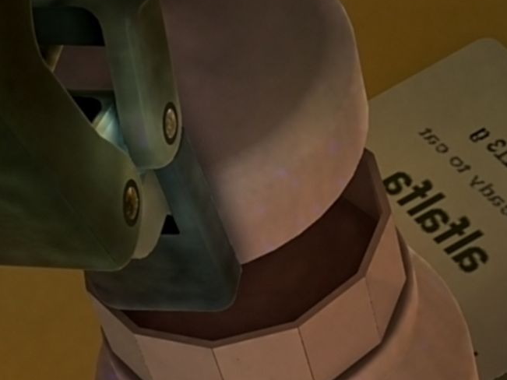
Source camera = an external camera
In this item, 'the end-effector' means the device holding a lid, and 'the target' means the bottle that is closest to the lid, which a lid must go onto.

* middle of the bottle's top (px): (230, 221)
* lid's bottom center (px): (190, 136)
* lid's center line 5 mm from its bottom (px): (184, 117)
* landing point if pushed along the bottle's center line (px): (204, 179)
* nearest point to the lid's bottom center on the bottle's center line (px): (216, 178)

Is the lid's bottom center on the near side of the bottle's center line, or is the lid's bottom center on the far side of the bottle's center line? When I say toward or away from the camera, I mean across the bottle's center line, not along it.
far side

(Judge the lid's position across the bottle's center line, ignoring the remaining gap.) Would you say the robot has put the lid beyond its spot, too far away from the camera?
Yes

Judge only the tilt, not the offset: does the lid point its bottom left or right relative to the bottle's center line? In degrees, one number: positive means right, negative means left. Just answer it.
-0.2

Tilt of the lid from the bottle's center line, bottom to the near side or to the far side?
far side
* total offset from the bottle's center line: 11.6 mm
